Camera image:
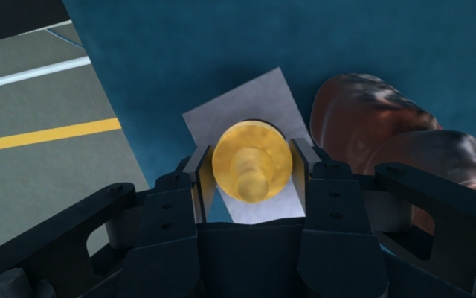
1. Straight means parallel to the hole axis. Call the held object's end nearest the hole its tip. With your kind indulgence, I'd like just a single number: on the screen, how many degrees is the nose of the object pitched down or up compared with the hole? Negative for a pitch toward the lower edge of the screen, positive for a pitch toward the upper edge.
+6°
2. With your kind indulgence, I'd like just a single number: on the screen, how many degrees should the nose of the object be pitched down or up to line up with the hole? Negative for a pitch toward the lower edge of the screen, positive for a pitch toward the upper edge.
-6°
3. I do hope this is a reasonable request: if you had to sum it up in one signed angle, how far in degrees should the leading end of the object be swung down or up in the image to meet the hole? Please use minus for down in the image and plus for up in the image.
-6°
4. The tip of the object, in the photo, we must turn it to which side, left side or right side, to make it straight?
right
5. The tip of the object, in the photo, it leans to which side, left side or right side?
left
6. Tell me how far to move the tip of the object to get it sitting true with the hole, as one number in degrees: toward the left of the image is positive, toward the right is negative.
-4°
